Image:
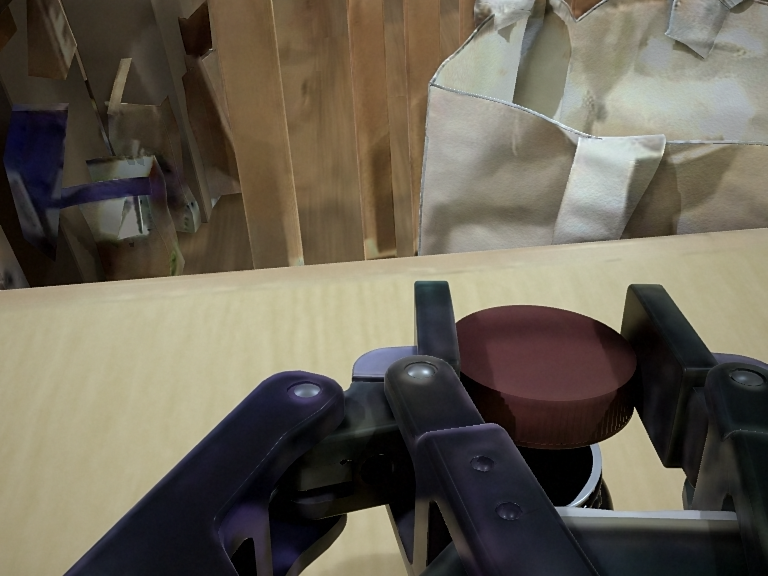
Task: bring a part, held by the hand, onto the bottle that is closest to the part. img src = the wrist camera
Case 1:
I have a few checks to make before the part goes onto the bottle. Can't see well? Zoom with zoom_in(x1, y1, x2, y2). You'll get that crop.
zoom_in(340, 220, 680, 560)
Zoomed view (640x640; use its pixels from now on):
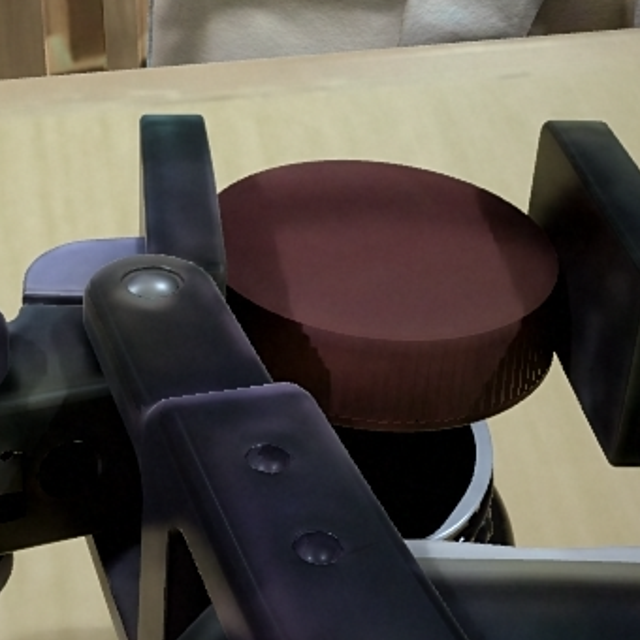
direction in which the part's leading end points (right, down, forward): [-0.01, 0.90, 0.43]
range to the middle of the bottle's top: 19.1 cm
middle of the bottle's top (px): (353, 435)
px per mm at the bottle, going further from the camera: 6.3
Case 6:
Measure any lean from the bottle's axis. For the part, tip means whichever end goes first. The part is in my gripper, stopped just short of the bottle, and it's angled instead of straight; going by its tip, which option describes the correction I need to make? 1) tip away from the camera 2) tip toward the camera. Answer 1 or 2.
1
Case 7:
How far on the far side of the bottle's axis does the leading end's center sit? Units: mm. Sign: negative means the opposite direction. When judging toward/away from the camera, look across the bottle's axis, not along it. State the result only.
-2.9
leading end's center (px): (365, 319)
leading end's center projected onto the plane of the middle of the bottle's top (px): (349, 453)
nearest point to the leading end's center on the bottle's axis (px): (369, 301)
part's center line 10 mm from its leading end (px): (373, 244)
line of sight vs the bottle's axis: 37°
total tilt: 16°
